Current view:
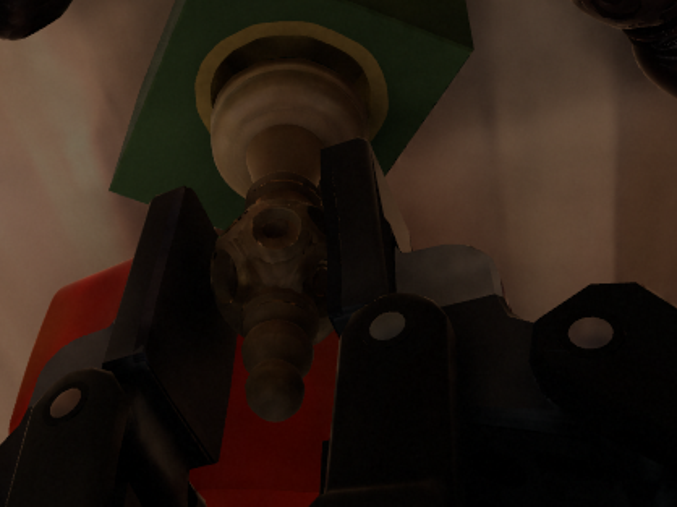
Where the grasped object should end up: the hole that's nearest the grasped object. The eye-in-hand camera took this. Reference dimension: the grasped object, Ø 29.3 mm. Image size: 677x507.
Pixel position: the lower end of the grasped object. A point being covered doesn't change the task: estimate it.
(289, 124)
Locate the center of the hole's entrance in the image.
(290, 100)
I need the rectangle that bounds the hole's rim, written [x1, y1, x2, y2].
[211, 35, 372, 160]
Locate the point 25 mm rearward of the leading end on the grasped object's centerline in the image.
(283, 200)
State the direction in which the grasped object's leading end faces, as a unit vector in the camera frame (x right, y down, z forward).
[0.10, -0.49, 0.86]
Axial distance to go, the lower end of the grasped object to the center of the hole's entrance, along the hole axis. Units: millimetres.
3.4 mm
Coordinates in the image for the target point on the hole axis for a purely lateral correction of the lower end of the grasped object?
(289, 112)
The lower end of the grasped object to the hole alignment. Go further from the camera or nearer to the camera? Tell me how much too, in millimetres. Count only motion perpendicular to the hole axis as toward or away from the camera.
2.9 mm nearer
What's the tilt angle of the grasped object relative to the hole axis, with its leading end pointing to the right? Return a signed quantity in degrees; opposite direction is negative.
-1
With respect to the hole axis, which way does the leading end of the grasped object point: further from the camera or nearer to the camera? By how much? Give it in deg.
10 deg further
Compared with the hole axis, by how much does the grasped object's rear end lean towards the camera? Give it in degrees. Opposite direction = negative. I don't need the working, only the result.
+10
